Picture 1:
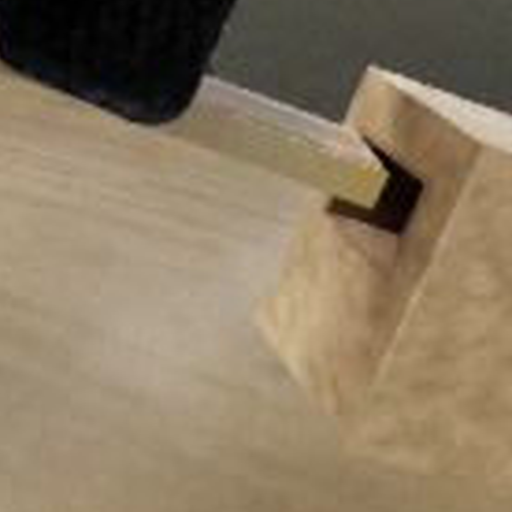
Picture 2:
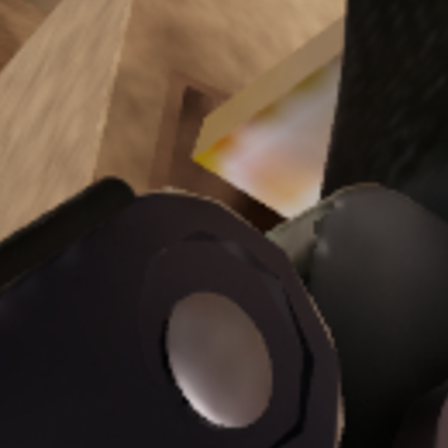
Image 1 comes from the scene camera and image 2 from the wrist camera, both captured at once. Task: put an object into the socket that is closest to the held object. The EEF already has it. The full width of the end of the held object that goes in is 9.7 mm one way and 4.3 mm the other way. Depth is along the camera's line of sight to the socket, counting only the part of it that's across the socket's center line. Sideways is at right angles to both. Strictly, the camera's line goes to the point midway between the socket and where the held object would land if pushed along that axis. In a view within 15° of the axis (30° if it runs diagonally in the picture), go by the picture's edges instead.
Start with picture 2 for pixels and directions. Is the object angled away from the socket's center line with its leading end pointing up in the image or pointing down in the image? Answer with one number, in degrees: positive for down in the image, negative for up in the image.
-6
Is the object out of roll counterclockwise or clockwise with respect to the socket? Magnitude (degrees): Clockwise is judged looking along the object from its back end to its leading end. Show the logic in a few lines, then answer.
Across its leading end, its midline runs from [197, 138] to [293, 208]
Matched to the socket, that would run from [195, 146] to [295, 200]
So it's rolled about 9° clockwise
Final answer: 9° clockwise
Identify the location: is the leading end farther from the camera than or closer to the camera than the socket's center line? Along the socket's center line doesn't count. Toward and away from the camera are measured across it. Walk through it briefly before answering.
Picture 2: leading end at [246, 173], socket at [261, 174]
Picture 1: leading end at [368, 170], socket at [372, 198]
Let g be the gap along the axis, d the offset away from picture 2's camera, and s the offset downward in picture 2
s ≈ -0.8 mm
In picture 2 it looks -0.8 mm out along the axis: 0.68 g + 0.73 d = -0.8
In picture 1 it looks -2.7 mm across the axis (down is positive): 0.71 d - 0.7 s = -2.7
Solving: g = 3.8 mm, d = -4.6 mm
Final answer: Closer
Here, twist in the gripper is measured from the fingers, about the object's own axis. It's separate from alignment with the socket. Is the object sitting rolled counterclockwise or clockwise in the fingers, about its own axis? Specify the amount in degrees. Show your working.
Across its leading end, its midline runs from [197, 138] to [293, 208]
Square in the fingers, that would run from [195, 145] to [295, 201]
So it's rolled about 8° clockwise
Final answer: 8° clockwise
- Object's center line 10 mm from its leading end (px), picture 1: [280, 138]
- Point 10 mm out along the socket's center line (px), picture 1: [291, 170]
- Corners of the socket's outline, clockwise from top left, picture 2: [185, 84], [349, 159], [339, 265], [165, 190]
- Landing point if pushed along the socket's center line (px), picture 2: [221, 197]
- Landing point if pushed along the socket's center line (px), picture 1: [398, 180]
